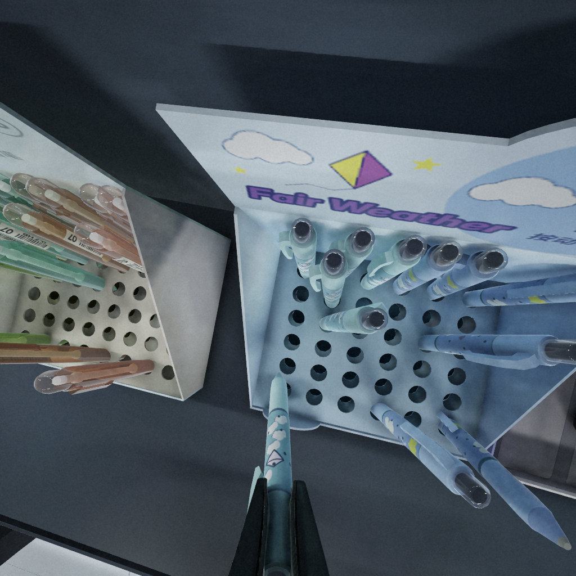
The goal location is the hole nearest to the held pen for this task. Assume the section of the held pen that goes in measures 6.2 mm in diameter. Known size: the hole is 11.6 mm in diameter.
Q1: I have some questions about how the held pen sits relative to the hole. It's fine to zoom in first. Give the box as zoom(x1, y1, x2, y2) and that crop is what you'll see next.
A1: zoom(230, 320, 330, 420)
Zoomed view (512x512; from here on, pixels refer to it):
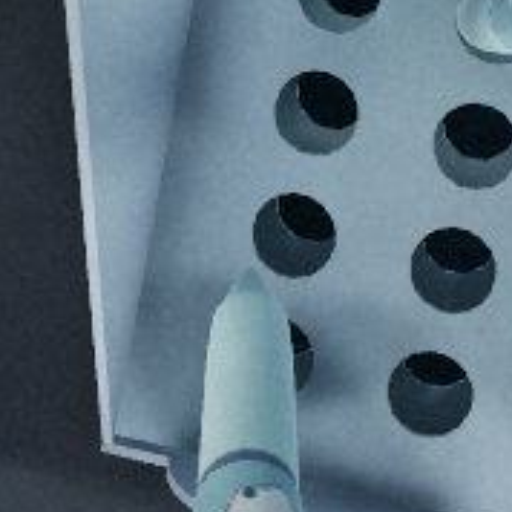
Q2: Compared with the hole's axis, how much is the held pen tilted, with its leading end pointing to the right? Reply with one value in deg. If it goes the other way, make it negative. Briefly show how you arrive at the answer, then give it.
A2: Leading end at [250, 275]
50 mm back along its center line: [247, 495]
If it were straight, that would be at [159, 395]
The difference has a component of 84.5 px to the right
At about 9.67 px/mm, that's 84.5 / 9.67 = 8.7 mm
Its rear end leans asin(8.7 / 50) = 10° that way, so its leading end points to the left
So: -10
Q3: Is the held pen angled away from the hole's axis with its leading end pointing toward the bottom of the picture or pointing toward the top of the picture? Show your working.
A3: Leading end at [250, 275]
50 mm back along its center line: [247, 495]
If it were straight, that would be at [159, 395]
The difference has a component of 101.8 px toward the bottom of the picture
At about 9.94 px/mm, that's 101.8 / 9.94 = 10.2 mm
Its rear end leans asin(10.2 / 50) = 12° that way, so its leading end points toward the top of the picture
So: up
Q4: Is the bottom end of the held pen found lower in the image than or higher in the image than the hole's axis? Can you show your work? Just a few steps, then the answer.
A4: Leading end at [250, 275], hole at [293, 235]
Gap along the axis ≈ 10.9 mm
Pushed straight in, it lands at [265, 256]
Its miss has a component of 21.9 px toward the bottom of the picture
Scale that way ≈ 7.32 px/mm
Offset = 21.9 / 7.32 = 3.0 mm
So: lower
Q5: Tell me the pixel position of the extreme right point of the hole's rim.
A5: [336, 237]
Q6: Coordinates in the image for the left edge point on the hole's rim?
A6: [251, 234]
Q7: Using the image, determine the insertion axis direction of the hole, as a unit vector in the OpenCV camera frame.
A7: [0.16, 0.02, 0.99]
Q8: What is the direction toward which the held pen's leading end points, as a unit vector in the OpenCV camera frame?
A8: [-0.02, -0.19, 0.98]
